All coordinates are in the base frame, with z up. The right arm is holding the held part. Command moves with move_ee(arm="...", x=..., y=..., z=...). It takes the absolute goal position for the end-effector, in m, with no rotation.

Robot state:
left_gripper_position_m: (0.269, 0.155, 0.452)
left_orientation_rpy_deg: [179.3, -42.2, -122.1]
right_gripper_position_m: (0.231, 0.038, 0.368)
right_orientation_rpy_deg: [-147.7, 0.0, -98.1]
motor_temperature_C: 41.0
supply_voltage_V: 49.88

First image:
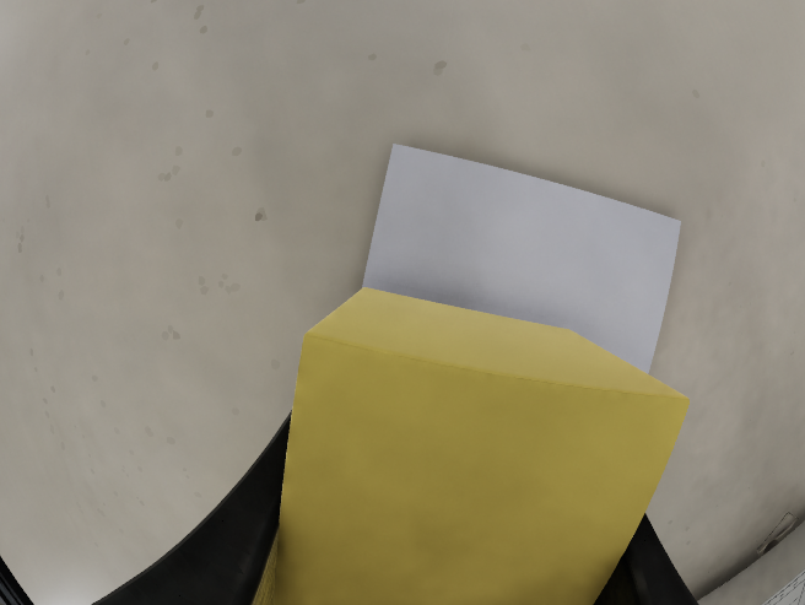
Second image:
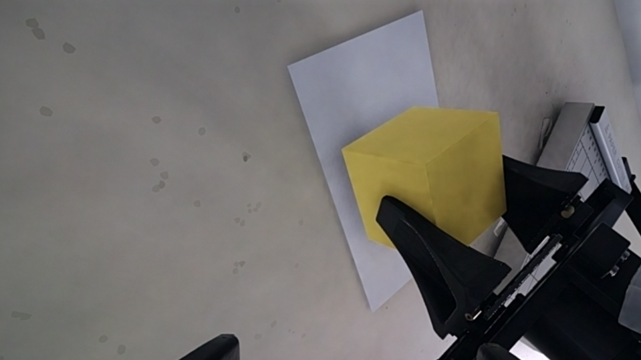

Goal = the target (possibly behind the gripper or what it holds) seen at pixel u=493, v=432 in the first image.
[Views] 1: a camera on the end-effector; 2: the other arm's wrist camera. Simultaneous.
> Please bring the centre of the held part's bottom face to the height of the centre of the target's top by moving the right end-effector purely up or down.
move_ee(arm="right", x=0.231, y=0.038, z=0.349)
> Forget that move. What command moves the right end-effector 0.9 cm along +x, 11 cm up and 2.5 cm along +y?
move_ee(arm="right", x=0.240, y=0.063, z=0.478)
